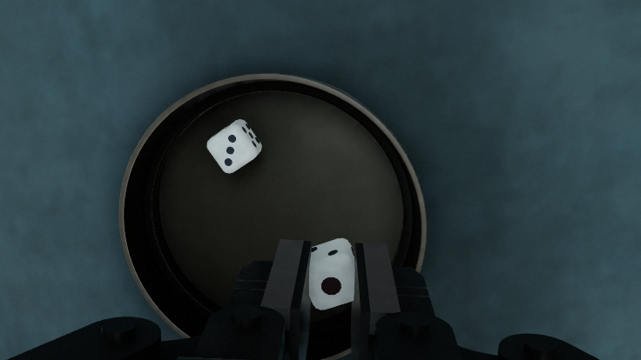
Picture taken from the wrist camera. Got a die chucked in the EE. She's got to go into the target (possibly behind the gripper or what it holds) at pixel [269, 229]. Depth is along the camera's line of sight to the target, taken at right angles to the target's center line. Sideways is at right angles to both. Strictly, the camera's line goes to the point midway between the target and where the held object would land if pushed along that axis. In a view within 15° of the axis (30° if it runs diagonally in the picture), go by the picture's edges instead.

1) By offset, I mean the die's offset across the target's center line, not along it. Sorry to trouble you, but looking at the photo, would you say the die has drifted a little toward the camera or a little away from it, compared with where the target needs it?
toward

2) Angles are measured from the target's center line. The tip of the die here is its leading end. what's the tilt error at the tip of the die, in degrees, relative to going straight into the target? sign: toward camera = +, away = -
+4°

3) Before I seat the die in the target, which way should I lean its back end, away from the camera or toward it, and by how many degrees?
Toward the camera, by 4 degrees.

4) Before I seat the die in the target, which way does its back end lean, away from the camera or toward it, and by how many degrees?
Away from the camera, by 4 degrees.

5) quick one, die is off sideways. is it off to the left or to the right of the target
to the right

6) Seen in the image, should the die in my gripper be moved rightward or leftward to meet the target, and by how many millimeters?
Leftward, 17 mm

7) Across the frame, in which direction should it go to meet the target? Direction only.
left

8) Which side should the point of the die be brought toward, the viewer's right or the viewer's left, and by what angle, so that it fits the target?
The viewer's right, 6°

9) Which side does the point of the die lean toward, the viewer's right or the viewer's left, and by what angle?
The viewer's left, 6°

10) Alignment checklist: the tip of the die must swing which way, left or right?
right
